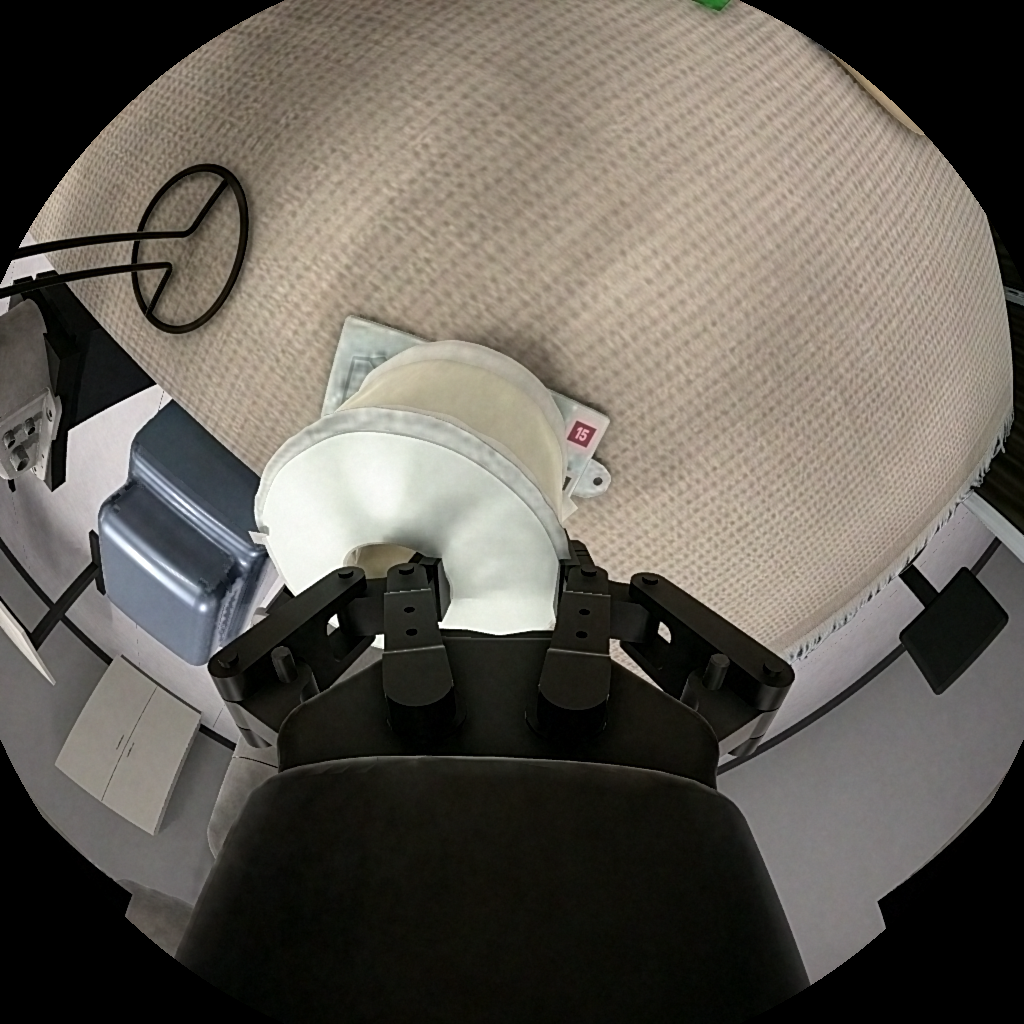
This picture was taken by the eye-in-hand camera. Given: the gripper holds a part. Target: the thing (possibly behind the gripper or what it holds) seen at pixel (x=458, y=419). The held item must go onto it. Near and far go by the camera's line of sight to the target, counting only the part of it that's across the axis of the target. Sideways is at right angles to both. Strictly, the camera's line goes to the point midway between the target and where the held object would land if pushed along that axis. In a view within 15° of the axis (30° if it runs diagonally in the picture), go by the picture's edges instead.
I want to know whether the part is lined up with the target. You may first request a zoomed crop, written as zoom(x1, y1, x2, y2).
zoom(230, 280, 790, 840)
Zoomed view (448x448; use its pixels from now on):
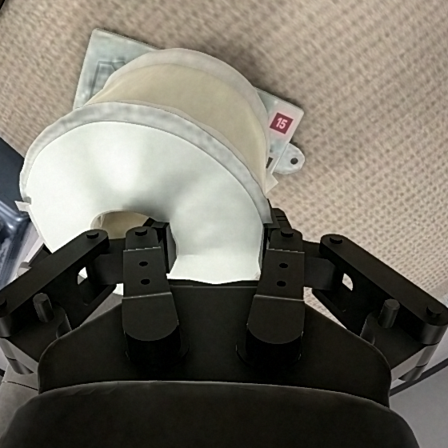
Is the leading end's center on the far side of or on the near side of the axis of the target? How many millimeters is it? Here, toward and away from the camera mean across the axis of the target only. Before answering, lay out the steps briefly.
Leading end at (174, 136), target at (182, 111)
Gap along the axis ≈ 22.0 mm
Pushed straight on, it lands at (178, 125)
Its miss has a component of 14.7 px to the far side
Scale that way ≈ 1.21 px/mm
Offset = 14.7 / 1.21 = 12.1 mm
Final answer: far side, 12.1 mm
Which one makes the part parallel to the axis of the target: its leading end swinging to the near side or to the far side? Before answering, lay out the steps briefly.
If it were straight, the part would be seen about 25° from end-on
It's seen about 32° from end-on
Its rear end leans 32 - 25 = 7° to the far side, so its leading end points to the near side
Final answer: far side
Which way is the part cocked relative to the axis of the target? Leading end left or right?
right
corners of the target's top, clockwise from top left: (91, 28), (307, 110), (264, 189), (70, 119)
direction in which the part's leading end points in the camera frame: [0.11, -0.61, 0.79]
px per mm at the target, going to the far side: 1.2
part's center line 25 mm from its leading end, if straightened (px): (168, 152)
